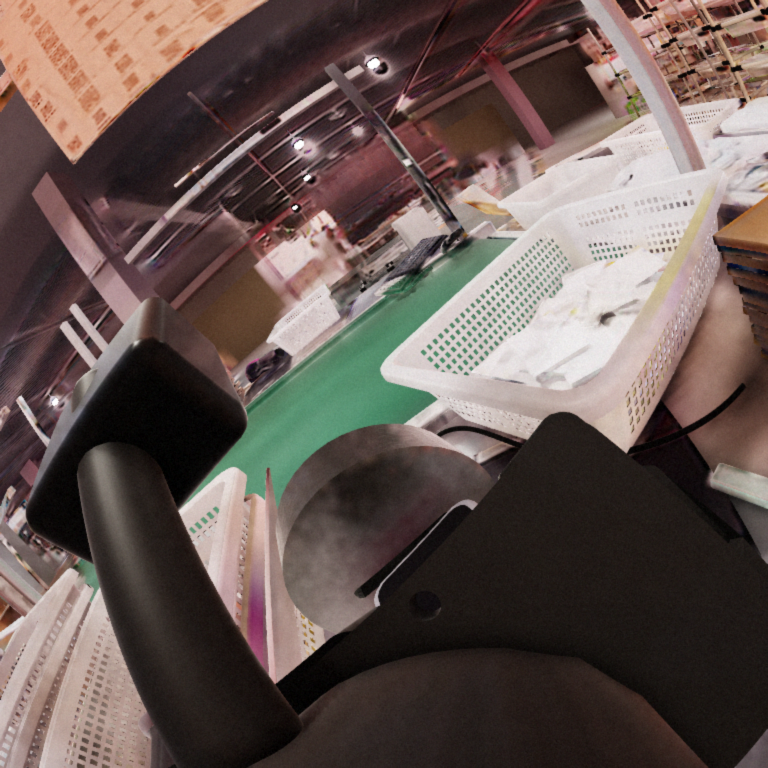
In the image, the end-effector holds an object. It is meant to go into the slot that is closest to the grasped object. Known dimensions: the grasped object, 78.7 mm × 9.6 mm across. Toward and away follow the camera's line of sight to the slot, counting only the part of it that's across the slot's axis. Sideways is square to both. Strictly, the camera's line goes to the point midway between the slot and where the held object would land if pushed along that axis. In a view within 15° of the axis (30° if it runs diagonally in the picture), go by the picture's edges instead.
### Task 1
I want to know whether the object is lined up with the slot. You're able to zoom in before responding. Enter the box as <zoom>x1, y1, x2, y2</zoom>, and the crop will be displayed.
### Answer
<zoom>270, 430, 530, 690</zoom>
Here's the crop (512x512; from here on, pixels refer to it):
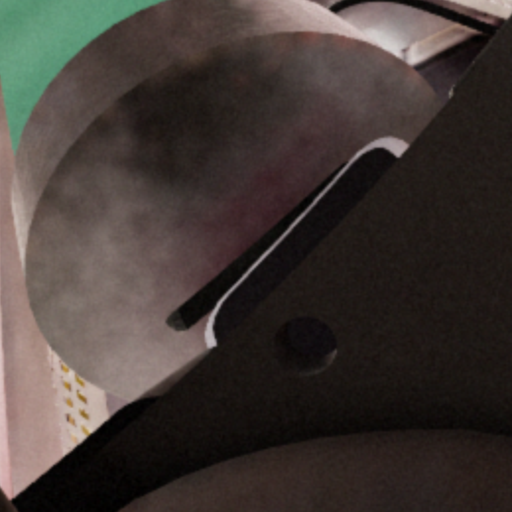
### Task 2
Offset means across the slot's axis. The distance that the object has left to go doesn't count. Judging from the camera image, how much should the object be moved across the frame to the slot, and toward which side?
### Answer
11.4 mm toward the left
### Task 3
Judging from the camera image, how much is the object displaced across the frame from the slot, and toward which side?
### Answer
11.4 mm toward the right
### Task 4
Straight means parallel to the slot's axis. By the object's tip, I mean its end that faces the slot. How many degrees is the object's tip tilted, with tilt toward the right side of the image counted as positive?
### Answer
2.3°
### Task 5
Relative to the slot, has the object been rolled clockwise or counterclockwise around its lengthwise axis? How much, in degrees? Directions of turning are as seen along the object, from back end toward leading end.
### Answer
6.0° counterclockwise
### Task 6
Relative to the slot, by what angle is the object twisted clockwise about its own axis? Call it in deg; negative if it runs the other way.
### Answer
-6.0
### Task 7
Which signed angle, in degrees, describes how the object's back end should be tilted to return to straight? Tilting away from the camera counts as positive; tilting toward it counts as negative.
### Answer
+11.9°
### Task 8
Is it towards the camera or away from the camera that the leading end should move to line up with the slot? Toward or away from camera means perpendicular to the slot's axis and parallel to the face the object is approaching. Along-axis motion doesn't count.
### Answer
away
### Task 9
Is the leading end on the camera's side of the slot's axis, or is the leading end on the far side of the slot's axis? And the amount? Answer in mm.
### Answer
15.0 mm to the camera's side
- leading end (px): [297, 232]
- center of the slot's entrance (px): [263, 250]
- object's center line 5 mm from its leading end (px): [302, 240]
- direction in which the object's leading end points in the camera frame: [-0.20, -0.04, 0.98]
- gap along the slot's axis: 18.0 mm
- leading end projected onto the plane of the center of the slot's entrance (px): [273, 201]
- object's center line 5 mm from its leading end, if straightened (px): [304, 242]
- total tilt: 12.1°
